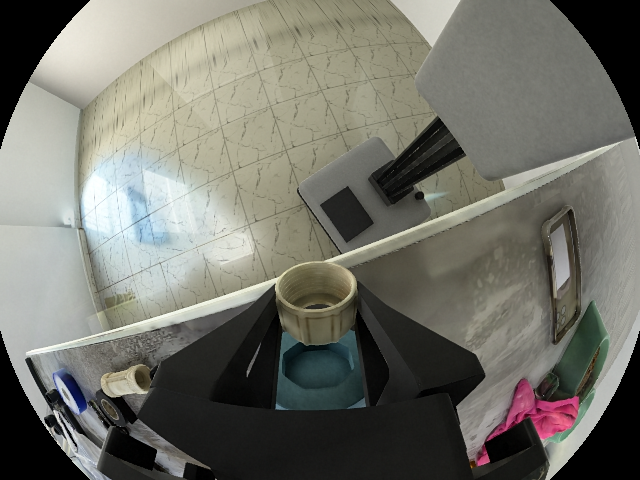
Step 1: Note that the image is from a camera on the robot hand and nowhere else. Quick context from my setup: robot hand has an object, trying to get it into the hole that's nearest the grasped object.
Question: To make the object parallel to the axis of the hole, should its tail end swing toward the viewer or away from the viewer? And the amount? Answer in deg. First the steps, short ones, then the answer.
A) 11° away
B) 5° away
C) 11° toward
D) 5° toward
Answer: Leading end at (318, 319)
20 mm back along its center line: (316, 291)
If it were straight, that would be at (316, 286)
The difference has a component of 3.7 px toward the viewer
At about 1.01 px/mm, that's 3.7 / 1.01 = 3.7 mm
Its tail end leans asin(3.7 / 20) = 11° that way, so its leading end points away from the viewer
So: A
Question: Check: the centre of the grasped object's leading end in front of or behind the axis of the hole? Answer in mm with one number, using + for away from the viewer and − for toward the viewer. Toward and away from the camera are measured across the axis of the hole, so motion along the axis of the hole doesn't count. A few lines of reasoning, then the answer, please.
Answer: Leading end at (318, 319), hole at (317, 361)
Gap along the axis ≈ 28.3 mm
Pushed straight in, it lands at (320, 356)
Its miss has a component of 4.9 px away from the viewer
Scale that way ≈ 1.19 px/mm
Offset = 4.9 / 1.19 = 4.1 mm
So: 4.1
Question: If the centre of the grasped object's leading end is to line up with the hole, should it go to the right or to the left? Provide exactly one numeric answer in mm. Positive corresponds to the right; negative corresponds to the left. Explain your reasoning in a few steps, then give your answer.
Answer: Leading end at (318, 319), hole at (317, 361)
Gap along the axis ≈ 28.3 mm
Pushed straight in, it lands at (320, 356)
Its miss has a component of 4.2 px to the right
Scale that way ≈ 1.71 px/mm
Offset = 4.2 / 1.71 = 2.5 mm
So: -2.5
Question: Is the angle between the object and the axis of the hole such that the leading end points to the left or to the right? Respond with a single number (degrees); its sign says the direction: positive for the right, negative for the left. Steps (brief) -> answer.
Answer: Leading end at (318, 319)
20 mm back along its center line: (316, 291)
If it were straight, that would be at (316, 286)
The difference has a component of 0.5 px to the left
At about 2.09 px/mm, that's 0.5 / 2.09 = 0.2 mm
Its tail end leans asin(0.2 / 20) = 1° that way, so its leading end points to the right
So: 1
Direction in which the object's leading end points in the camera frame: [0.05, 0.88, 0.47]
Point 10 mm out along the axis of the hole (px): (316, 349)
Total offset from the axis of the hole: 4.8 mm
